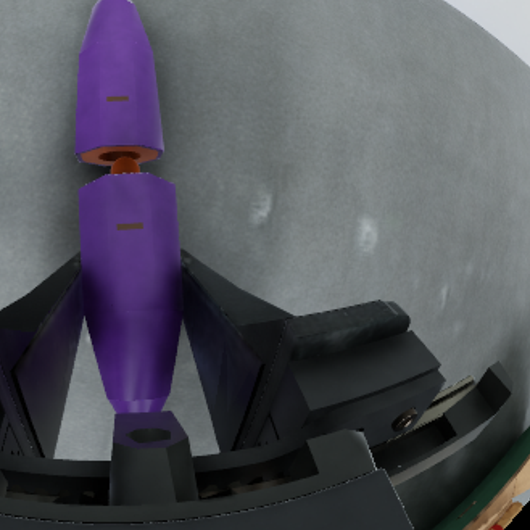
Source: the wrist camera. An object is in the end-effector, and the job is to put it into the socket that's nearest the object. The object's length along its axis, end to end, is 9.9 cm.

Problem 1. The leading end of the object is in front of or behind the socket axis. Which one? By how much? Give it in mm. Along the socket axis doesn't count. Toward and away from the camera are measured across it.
Hard to tell from this view: somewhere between 13.0 mm in front and 1.0 mm in front. A closer look or another angle would help.

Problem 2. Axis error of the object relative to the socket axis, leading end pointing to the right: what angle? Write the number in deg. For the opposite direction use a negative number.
-1.0

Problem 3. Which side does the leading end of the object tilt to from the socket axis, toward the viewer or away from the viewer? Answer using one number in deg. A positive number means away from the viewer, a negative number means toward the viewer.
16.9

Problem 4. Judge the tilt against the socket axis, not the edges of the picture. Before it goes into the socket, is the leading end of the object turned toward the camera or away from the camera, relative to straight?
away

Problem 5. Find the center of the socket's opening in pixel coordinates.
(119, 156)

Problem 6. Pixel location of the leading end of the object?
(124, 158)

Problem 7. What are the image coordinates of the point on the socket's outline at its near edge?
(119, 151)

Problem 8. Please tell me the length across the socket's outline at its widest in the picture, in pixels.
41

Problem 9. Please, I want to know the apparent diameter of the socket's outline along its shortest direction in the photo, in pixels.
9

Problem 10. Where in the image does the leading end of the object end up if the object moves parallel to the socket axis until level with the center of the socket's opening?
(124, 153)
